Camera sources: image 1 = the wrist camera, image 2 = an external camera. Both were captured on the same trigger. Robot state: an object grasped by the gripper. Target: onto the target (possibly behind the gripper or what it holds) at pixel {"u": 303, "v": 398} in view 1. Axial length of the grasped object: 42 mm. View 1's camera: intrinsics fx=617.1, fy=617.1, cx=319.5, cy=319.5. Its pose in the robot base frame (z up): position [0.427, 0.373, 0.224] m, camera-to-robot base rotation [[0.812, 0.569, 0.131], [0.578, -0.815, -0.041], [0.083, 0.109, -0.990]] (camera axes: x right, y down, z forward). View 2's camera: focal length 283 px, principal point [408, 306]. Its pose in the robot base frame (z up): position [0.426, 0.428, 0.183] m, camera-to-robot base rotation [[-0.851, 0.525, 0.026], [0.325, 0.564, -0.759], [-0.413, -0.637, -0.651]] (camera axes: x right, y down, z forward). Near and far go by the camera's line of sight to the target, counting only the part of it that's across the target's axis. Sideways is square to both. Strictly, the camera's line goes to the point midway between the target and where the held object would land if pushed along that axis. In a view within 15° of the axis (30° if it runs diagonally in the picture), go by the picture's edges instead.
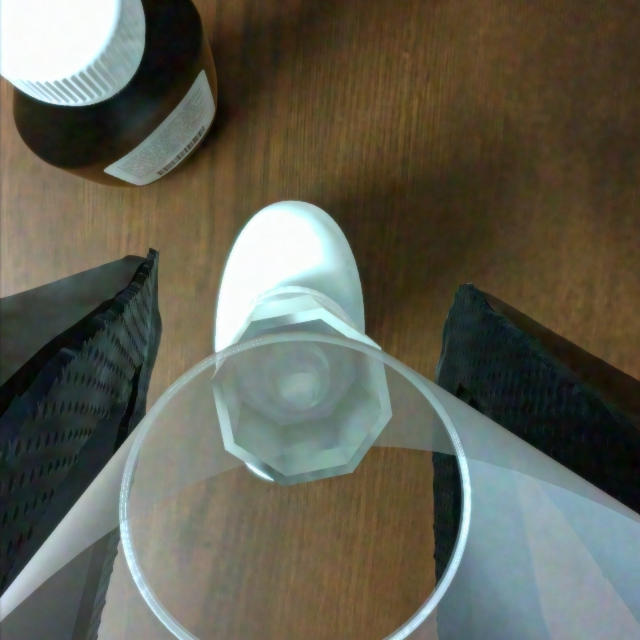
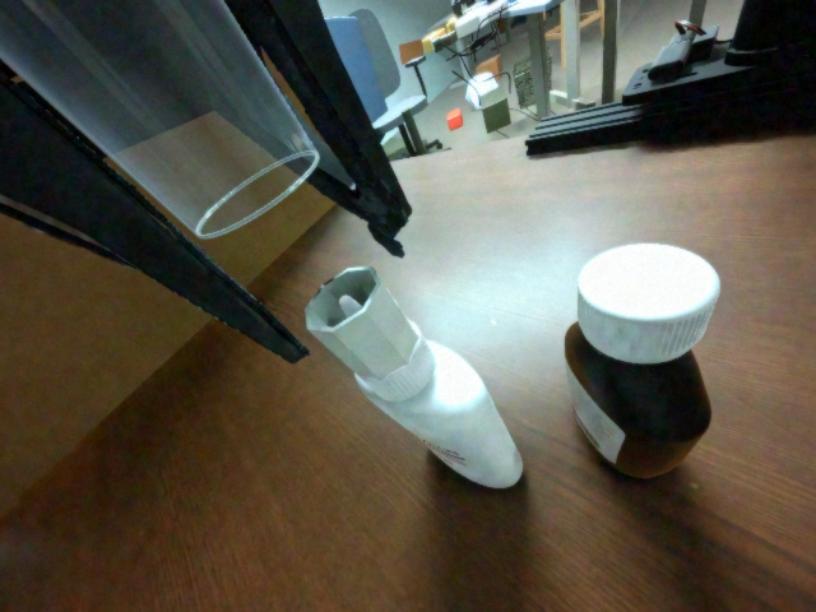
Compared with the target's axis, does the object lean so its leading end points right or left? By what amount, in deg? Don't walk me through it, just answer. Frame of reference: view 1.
1° left

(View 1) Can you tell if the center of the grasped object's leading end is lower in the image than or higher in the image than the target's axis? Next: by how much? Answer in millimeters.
2.1 mm lower

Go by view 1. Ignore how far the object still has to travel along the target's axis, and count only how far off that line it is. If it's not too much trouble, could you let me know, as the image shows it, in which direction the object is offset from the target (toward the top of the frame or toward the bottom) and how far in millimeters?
Toward the bottom of the frame, 2.1 mm

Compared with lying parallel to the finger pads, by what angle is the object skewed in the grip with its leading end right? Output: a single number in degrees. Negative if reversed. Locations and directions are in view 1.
1

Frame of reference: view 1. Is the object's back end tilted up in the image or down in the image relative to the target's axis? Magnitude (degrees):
3° up
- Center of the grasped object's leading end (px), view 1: [299, 506]
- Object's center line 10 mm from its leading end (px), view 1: [308, 556]
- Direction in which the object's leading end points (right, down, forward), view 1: [-0.09, -0.06, 0.99]
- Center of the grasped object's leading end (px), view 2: [259, 192]
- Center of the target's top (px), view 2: [341, 296]
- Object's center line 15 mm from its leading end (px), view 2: [198, 118]
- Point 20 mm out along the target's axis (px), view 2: [293, 240]
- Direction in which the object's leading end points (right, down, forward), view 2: [0.38, 0.62, 0.68]
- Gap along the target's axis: 31.7 mm
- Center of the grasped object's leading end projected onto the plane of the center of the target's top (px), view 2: [341, 290]
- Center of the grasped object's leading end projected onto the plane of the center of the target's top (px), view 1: [288, 413]

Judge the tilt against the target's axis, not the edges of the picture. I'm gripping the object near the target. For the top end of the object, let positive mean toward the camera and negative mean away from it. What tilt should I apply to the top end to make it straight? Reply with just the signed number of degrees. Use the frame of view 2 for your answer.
-3

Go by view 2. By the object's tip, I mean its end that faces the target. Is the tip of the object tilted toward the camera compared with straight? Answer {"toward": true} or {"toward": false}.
{"toward": false}
